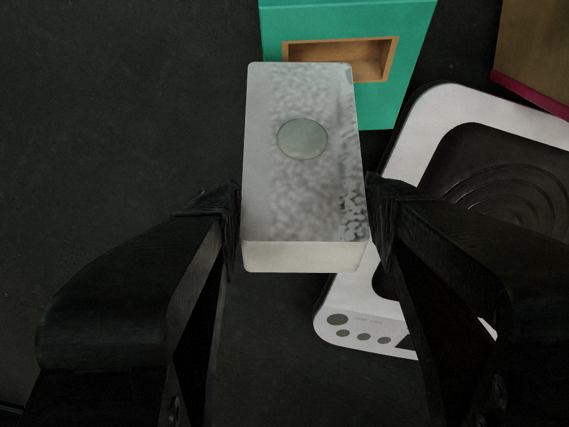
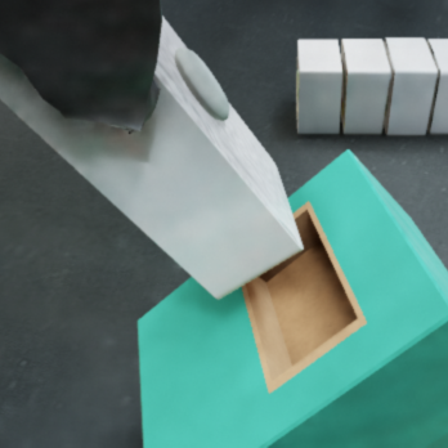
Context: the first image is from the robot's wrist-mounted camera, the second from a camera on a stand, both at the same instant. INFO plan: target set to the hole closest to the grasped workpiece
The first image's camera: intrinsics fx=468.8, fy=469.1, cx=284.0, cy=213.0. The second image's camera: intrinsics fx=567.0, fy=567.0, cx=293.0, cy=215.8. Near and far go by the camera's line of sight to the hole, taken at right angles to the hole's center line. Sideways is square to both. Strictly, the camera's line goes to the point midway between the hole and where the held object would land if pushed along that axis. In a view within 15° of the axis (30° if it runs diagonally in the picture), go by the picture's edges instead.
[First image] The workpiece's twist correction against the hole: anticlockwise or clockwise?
The twist correction is anticlockwise.
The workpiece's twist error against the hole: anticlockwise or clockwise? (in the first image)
The twist error is clockwise.
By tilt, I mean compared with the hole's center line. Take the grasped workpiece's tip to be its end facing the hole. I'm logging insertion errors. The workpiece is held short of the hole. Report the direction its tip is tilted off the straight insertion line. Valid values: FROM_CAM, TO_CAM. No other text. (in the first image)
FROM_CAM
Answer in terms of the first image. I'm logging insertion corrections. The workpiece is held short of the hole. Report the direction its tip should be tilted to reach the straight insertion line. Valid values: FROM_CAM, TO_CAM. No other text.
TO_CAM
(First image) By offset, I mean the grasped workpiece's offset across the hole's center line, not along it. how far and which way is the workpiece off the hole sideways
15.1 mm left
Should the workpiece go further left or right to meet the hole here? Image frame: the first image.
right
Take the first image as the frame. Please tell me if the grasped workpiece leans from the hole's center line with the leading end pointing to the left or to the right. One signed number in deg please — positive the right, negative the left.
1
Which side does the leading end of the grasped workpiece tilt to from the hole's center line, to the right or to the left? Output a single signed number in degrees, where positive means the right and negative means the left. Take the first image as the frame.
1
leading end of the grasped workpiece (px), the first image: [298, 84]
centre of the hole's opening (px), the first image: [337, 62]
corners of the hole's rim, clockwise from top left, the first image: [288, 43], [392, 39], [381, 79], [288, 83]
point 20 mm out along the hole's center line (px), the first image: [342, 107]
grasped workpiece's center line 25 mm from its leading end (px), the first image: [299, 137]
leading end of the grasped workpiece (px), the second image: [251, 227]
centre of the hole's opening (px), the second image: [291, 287]
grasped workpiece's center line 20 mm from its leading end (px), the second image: [199, 170]
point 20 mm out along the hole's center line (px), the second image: [231, 241]
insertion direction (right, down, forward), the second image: [0.60, 0.54, 0.59]
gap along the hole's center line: 8.6 mm
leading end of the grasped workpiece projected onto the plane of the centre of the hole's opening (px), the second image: [274, 246]
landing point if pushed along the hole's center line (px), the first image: [297, 65]
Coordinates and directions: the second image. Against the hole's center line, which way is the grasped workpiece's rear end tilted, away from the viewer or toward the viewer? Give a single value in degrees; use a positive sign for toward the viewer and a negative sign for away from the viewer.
1
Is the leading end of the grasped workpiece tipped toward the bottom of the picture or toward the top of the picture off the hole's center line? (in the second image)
down
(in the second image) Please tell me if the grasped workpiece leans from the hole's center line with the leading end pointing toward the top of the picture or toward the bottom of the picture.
down
